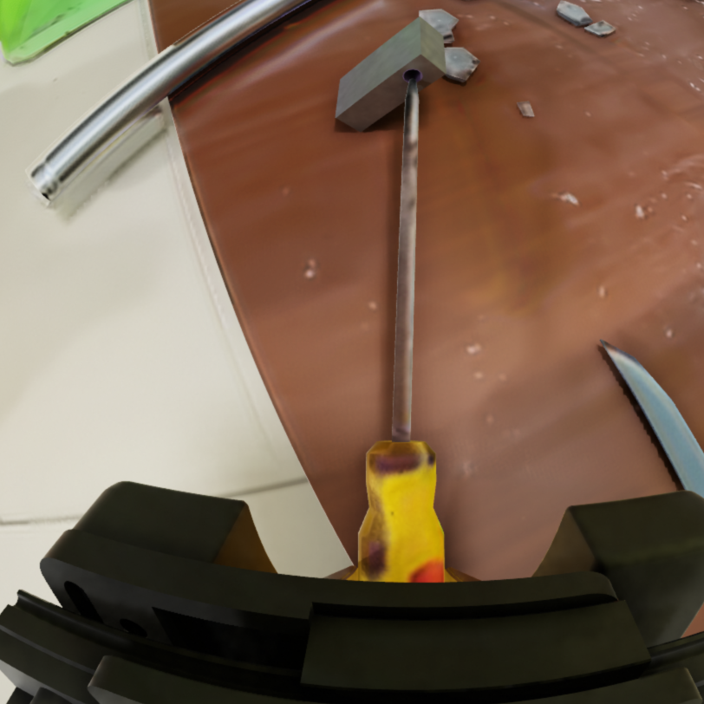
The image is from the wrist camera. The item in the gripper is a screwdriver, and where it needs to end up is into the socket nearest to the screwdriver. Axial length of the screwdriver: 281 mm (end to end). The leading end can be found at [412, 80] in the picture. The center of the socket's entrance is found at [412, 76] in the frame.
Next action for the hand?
Swing the screwdriver's rear end 5° toward the viewer, pivoting on its leading end. Move the screwdriver 1.8 mm toward the viewer. Then guide it straight in.

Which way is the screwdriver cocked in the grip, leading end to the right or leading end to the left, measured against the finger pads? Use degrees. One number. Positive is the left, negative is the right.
1

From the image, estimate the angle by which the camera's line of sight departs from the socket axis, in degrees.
42

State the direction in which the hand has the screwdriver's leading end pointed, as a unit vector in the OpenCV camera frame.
[0.00, -0.96, 0.28]

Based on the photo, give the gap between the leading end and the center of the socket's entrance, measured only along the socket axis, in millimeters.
1.1

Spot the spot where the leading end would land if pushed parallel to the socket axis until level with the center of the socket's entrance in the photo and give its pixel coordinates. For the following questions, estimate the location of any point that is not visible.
[412, 79]
